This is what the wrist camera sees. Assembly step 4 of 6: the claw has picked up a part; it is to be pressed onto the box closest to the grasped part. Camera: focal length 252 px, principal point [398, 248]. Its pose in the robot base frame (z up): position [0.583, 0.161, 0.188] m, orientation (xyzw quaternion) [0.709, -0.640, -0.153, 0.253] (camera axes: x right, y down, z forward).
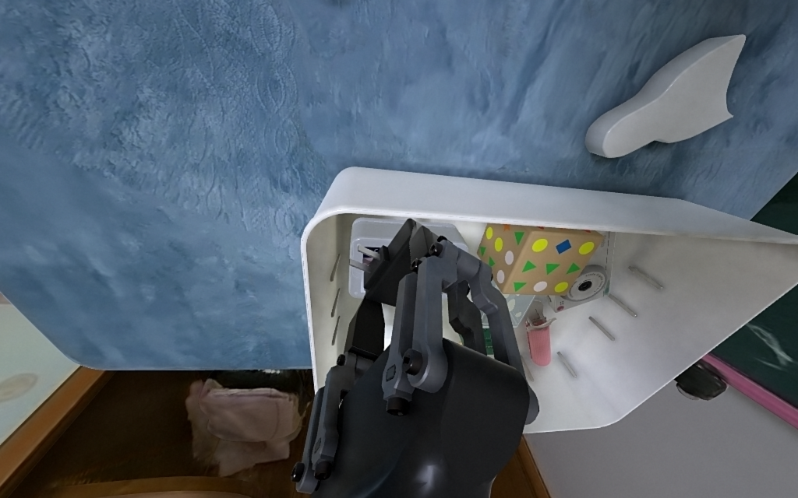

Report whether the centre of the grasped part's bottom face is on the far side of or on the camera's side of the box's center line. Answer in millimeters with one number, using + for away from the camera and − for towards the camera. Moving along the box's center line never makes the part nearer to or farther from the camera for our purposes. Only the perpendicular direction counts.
-17.9
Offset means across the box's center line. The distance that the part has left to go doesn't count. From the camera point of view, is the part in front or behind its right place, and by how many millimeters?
In front, 17.9 mm
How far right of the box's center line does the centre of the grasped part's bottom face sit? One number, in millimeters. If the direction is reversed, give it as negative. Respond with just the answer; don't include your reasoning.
-0.7
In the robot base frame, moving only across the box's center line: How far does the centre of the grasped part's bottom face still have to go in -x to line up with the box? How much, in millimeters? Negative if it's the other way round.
+16.8
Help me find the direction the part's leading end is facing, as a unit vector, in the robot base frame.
[0.01, 0.01, -1.00]
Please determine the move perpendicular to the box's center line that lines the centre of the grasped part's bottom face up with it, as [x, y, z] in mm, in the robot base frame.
[-16.8, -6.2, 0.0]
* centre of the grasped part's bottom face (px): [403, 257]
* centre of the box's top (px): [407, 273]
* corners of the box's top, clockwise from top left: [350, 237], [472, 244], [452, 301], [348, 299]
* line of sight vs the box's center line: 40°
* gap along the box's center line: 2.3 mm
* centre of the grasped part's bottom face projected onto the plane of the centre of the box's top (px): [402, 255]
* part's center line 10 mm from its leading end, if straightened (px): [404, 265]
